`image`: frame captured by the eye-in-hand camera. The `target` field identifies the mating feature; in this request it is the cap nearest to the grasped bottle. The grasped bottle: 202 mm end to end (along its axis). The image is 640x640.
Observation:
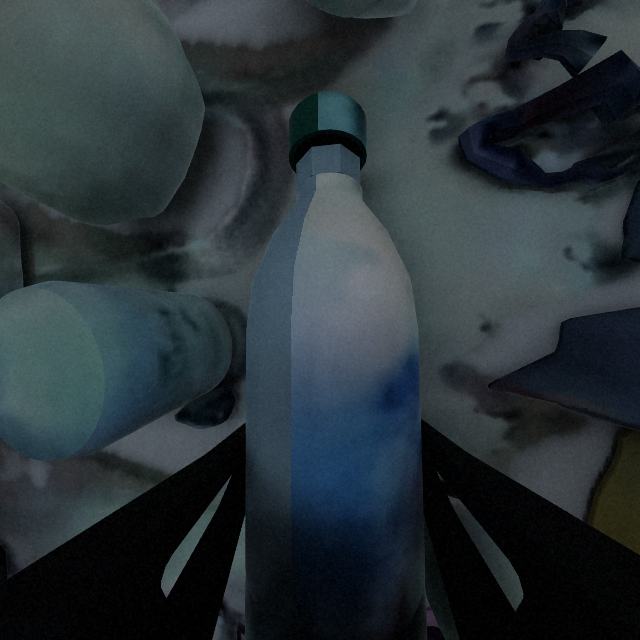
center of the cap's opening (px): [327, 161]
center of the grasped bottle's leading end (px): [328, 170]
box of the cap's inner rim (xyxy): [293, 134, 362, 181]
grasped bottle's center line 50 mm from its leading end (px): [329, 281]
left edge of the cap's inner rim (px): [293, 162]
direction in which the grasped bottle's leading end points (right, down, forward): [-0.01, -1.00, 0.04]
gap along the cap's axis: 3.6 mm
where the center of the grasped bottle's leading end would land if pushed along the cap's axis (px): [328, 162]
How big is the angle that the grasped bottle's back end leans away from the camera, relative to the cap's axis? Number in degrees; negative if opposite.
-5
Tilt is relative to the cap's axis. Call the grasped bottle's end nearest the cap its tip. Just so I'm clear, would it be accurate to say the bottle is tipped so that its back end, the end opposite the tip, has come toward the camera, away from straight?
Yes
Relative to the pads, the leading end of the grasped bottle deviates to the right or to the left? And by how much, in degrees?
0°
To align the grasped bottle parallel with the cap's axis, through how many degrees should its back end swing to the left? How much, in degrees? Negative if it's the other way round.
0
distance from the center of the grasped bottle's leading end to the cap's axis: 0.5 mm
